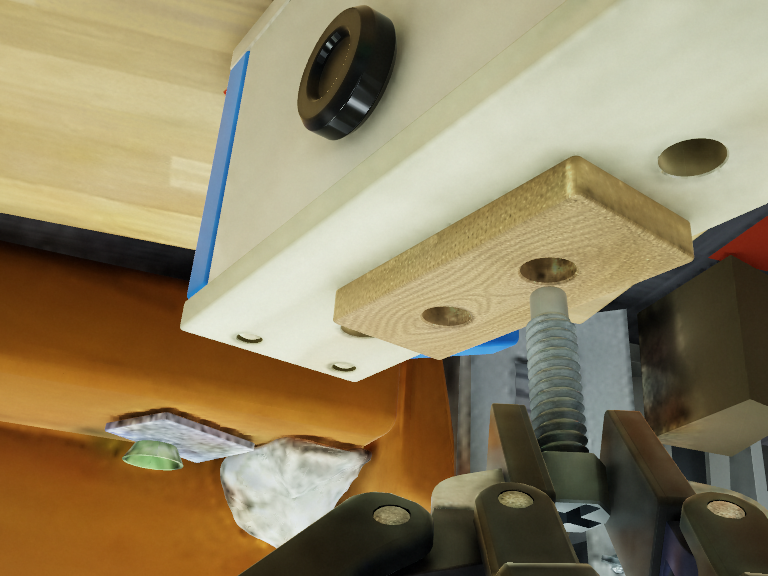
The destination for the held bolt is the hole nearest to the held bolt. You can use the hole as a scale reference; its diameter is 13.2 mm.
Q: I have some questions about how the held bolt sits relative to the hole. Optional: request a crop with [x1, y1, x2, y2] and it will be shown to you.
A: [460, 250, 690, 480]
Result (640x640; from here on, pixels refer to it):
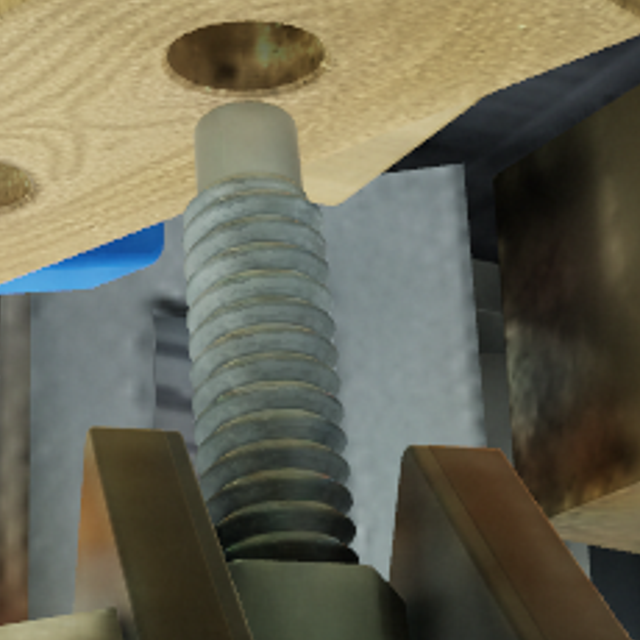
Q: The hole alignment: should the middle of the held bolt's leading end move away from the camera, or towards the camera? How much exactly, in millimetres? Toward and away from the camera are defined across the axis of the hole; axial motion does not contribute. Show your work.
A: Leading end at (244, 126), hole at (245, 60)
Gap along the axis ≈ 7.1 mm
Pushed straight in, it lands at (242, 50)
Its miss has a component of 10.0 px towards the camera
Scale that way ≈ 5.55 px/mm
Offset = 10.0 / 5.55 = 1.8 mm
So: 1.8 mm away
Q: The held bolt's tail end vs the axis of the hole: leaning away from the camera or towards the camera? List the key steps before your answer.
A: If it were straight, the held bolt would be seen about 64° from end-on
It's seen about 56° from end-on
Its tail end leans 64 - 56 = 8° towards the camera, so its leading end points away from the camera
So: towards
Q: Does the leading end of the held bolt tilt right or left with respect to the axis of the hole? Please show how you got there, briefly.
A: Leading end at (244, 126)
30 mm back along its center line: (271, 455)
If it were straight, that would be at (254, 477)
The difference has a component of 17.4 px right
At about 13.46 px/mm, that's 17.4 / 13.46 = 1.3 mm
Its tail end leans asin(1.3 / 30) = 2° that way, so its leading end points left
So: left
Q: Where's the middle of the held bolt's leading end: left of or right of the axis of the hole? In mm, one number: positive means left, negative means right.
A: 0.2
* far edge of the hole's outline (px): (246, 95)
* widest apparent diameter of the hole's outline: 159 px
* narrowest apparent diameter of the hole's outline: 72 px
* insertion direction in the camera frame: [0.07, -0.89, 0.45]
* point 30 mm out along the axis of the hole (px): (255, 396)
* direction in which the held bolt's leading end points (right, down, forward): [0.05, -0.82, 0.57]
